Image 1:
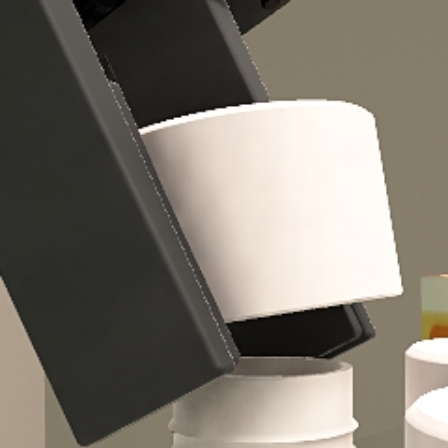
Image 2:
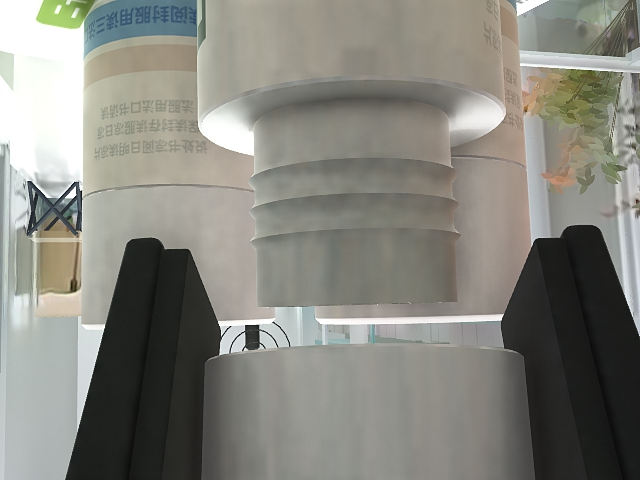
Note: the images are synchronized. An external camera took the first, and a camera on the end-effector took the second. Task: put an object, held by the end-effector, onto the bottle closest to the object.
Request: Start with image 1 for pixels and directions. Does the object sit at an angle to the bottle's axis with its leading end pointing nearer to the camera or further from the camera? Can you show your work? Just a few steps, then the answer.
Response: If it were straight, the object would be seen about 86° from end-on
It's seen about 90° from end-on
Its rear end leans 90 - 86 = 4° further from the camera, so its leading end points nearer to the camera
=> nearer

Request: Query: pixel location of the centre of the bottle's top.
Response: (262, 365)

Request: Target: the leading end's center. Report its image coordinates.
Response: (264, 316)

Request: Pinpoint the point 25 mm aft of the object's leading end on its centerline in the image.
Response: (238, 147)

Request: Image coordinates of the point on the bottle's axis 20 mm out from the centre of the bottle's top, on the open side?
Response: (261, 228)

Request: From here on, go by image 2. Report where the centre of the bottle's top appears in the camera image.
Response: (356, 304)

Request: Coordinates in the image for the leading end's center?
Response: (362, 360)

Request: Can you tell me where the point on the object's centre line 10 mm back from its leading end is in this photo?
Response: (364, 441)

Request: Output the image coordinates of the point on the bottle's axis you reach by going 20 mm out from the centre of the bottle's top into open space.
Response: (362, 462)

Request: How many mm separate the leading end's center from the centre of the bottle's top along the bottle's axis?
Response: 7.2 mm

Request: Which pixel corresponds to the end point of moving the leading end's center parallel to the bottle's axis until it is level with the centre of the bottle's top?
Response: (360, 304)

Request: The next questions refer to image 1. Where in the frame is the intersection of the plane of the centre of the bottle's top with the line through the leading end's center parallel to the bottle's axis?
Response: (265, 365)
